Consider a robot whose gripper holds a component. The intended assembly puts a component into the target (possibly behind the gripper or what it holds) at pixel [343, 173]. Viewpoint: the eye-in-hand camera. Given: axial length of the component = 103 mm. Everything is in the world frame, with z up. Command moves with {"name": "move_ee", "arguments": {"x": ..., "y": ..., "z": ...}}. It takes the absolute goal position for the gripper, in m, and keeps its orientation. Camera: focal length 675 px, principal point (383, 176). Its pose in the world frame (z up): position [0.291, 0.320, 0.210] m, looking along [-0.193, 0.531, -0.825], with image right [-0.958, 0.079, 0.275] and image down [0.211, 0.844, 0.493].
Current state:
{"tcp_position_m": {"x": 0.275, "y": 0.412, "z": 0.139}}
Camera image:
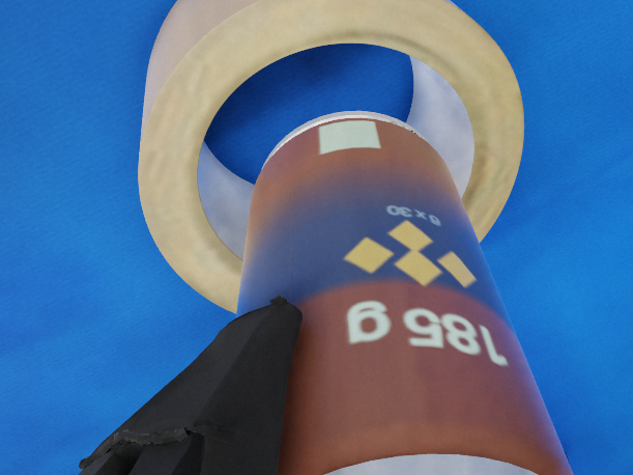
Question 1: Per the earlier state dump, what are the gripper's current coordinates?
{"x": 0.275, "y": 0.412, "z": 0.139}
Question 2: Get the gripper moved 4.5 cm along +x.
{"name": "move_ee", "arguments": {"x": 0.320, "y": 0.412, "z": 0.139}}
